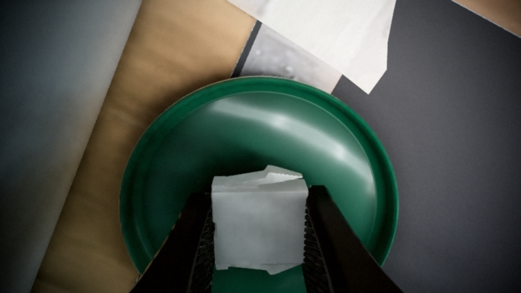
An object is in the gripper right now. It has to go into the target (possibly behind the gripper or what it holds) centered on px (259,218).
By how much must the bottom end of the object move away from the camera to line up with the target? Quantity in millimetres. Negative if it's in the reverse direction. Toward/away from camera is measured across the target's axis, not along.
4
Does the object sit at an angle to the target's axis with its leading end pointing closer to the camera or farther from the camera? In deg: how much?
0°
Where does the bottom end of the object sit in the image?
(260, 214)
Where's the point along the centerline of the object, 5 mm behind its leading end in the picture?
(260, 221)
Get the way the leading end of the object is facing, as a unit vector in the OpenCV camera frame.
[-0.02, -0.27, 0.96]
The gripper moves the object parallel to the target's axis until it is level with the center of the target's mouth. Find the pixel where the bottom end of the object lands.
(259, 206)
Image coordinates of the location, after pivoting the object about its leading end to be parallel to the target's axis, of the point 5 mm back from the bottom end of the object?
(260, 221)
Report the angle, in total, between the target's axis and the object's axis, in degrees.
0
